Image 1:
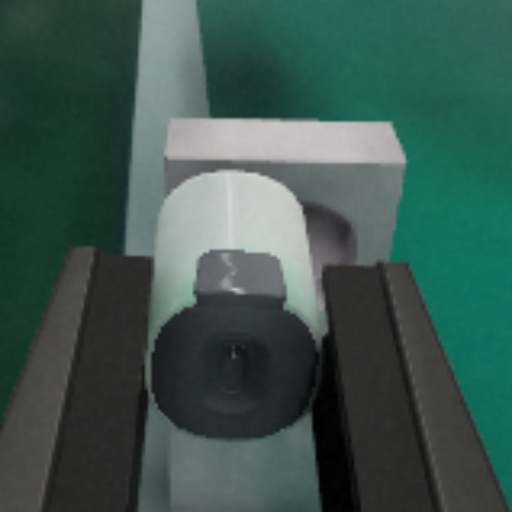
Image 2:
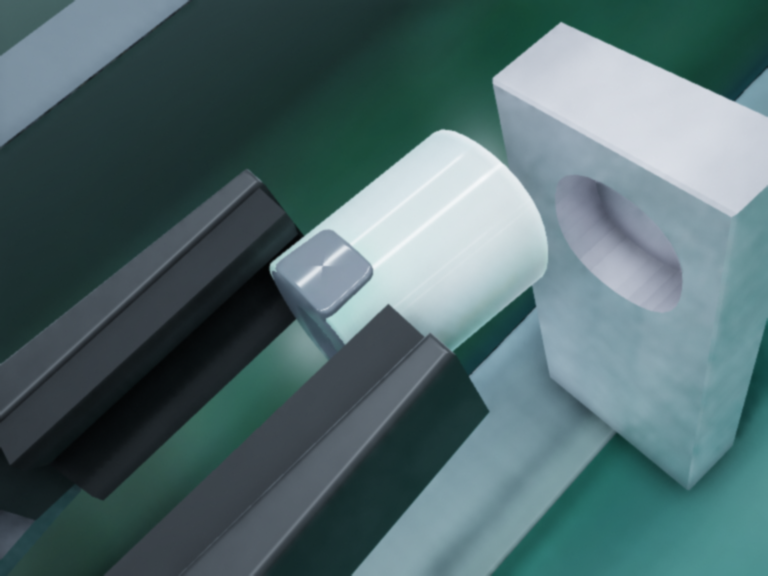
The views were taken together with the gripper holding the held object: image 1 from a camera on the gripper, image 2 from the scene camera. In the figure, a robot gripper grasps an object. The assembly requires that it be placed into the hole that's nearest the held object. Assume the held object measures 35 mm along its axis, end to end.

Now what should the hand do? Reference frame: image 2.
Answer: Swing the object's tail end 2 degrees away from the camera, pivoting on its leading end. Shift the object 19.4 mm down in the image and 6.6 mm away from the camera. Then push it straight in.
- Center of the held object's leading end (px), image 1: (229, 241)
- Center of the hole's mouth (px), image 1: (289, 261)
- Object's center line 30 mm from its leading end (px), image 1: (232, 350)
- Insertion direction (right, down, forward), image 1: [0.03, -0.52, 0.86]
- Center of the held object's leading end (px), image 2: (487, 206)
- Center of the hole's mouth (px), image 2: (615, 245)
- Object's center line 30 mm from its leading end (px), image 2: (349, 319)
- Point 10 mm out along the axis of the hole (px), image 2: (575, 282)
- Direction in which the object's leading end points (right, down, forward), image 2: [0.75, -0.62, 0.23]
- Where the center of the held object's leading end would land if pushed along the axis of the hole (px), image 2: (551, 151)
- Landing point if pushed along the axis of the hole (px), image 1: (229, 198)
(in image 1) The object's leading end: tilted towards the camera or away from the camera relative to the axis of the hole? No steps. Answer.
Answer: Away
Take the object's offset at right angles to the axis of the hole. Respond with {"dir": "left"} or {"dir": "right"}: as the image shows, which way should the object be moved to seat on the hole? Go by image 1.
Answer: {"dir": "right"}
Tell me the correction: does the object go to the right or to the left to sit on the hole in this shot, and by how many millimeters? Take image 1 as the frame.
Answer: To the right, 11.4 millimeters
